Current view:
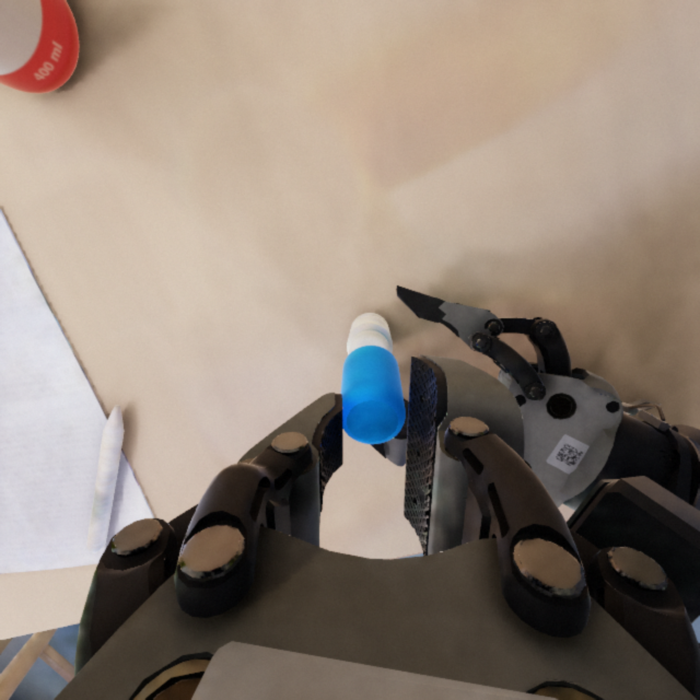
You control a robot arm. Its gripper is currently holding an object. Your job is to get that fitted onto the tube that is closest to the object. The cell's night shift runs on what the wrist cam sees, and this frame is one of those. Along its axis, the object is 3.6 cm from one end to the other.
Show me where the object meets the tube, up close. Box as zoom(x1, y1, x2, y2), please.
zoom(300, 320, 440, 460)
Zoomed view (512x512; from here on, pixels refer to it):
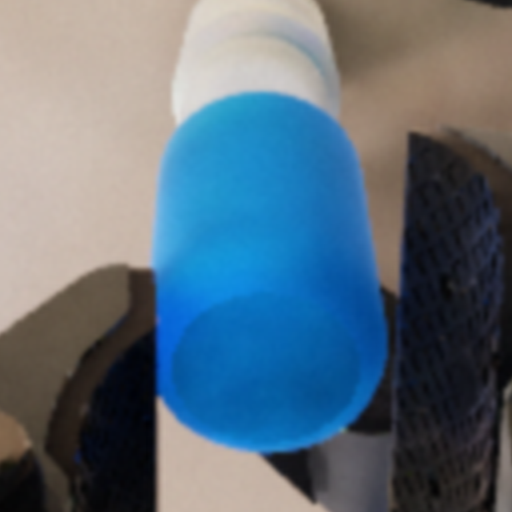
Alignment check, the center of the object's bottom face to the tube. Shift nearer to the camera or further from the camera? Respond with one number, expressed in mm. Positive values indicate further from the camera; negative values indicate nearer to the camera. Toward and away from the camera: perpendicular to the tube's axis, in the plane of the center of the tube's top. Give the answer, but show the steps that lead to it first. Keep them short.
Leading end at [259, 180], tube at [256, 128]
Gap along the axis ≈ 25.4 mm
Pushed straight on, it lands at [258, 124]
Its miss has a component of 3.8 px nearer to the camera
Scale that way ≈ 6.85 px/mm
Offset = 3.8 / 6.85 = 0.6 mm
Answer: 0.6
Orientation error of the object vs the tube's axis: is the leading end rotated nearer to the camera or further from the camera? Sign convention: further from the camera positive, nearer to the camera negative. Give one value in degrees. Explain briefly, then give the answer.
If it were straight, the object would be seen about 18° from end-on
It's seen about 31° from end-on
Its tail end leans 31 - 18 = 13° further from the camera, so its leading end points nearer to the camera
Answer: -13
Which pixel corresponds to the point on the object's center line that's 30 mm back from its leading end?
[264, 332]
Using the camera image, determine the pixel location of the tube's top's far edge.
[257, 202]
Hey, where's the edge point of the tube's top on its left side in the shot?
[178, 128]
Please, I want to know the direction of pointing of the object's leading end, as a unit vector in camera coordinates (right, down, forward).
[0.04, -0.46, 0.89]
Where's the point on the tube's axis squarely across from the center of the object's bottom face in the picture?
[256, 185]
